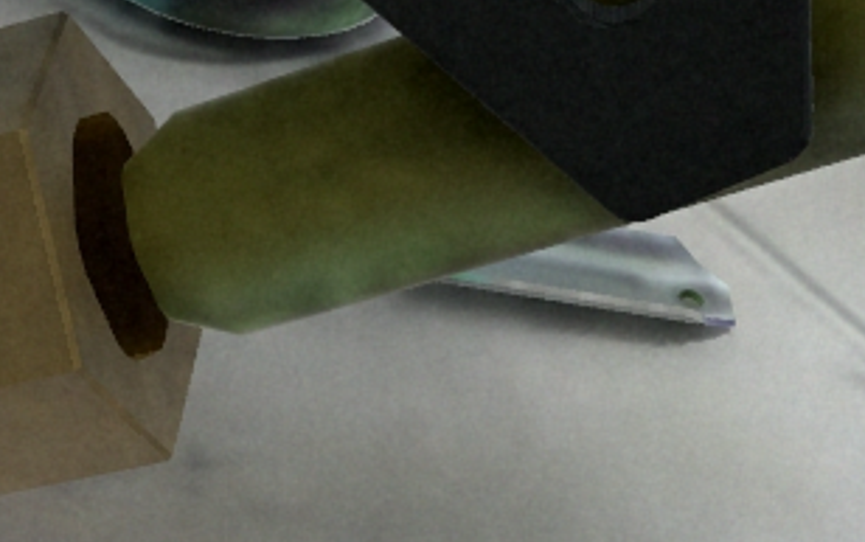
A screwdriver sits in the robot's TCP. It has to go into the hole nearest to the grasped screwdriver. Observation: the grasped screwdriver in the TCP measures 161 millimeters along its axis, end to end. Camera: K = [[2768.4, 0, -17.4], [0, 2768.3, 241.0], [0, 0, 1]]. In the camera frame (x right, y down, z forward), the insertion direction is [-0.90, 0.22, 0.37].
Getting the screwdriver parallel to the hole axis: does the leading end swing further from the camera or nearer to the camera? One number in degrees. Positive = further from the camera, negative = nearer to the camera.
3.0
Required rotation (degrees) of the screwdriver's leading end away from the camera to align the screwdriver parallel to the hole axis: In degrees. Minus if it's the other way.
3.0
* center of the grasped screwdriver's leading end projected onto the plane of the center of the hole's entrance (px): (110, 250)
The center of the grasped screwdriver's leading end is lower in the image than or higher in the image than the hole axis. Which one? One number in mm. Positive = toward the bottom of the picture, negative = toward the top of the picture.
1.1
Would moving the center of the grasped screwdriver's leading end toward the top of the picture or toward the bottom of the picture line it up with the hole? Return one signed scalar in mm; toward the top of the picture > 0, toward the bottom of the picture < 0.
1.1
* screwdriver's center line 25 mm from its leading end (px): (443, 150)
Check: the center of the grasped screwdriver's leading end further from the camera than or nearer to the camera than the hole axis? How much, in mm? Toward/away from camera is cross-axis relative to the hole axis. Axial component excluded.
nearer, 3.5 mm
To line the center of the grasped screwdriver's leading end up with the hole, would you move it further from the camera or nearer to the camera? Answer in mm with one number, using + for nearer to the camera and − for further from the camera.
-3.5
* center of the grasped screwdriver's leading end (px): (143, 242)
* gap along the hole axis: 2.9 mm
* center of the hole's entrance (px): (120, 234)
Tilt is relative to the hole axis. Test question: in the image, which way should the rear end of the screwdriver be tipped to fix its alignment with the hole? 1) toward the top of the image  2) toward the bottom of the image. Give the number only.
2
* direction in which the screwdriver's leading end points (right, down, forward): [-0.91, 0.28, 0.32]
